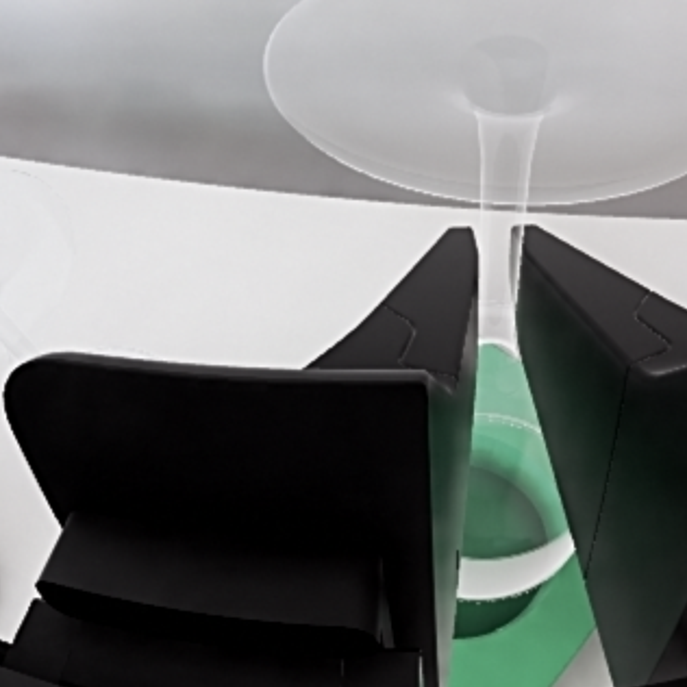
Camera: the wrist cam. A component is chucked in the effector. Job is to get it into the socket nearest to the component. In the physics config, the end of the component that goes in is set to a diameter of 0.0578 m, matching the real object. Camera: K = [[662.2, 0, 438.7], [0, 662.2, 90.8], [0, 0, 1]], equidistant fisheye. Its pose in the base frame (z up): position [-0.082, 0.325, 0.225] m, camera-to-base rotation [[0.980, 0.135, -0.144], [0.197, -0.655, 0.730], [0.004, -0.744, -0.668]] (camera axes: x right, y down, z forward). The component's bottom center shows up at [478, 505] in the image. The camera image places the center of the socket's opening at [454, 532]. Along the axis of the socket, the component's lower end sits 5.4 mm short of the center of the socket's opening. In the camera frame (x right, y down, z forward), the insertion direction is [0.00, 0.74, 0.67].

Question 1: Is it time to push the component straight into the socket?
Not yet. Swing the component's top 9.5° toward the bottom of the picture, pivoting on its bottom. Shift the component 5.9 mm to the left and 6.5 mm toward the bottom of the picture. Then slide it straight in.

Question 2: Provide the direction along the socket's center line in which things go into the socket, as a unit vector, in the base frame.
[0.00, 0.00, -1.00]

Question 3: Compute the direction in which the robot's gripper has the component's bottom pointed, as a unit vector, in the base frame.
[0.04, -0.16, -0.99]

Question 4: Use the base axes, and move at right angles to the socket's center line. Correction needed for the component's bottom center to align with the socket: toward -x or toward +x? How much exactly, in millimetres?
-x, 4.5 mm

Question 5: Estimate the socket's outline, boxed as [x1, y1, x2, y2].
[341, 431, 567, 638]

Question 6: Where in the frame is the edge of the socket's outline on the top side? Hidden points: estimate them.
[453, 431]

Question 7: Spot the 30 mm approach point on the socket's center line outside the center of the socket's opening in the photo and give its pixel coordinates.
[458, 510]

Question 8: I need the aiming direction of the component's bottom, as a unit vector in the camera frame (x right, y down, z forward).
[0.00, 0.84, 0.54]

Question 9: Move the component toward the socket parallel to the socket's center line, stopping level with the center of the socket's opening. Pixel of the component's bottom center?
[477, 509]

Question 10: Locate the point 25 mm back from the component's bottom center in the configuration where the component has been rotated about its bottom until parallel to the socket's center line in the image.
[484, 482]
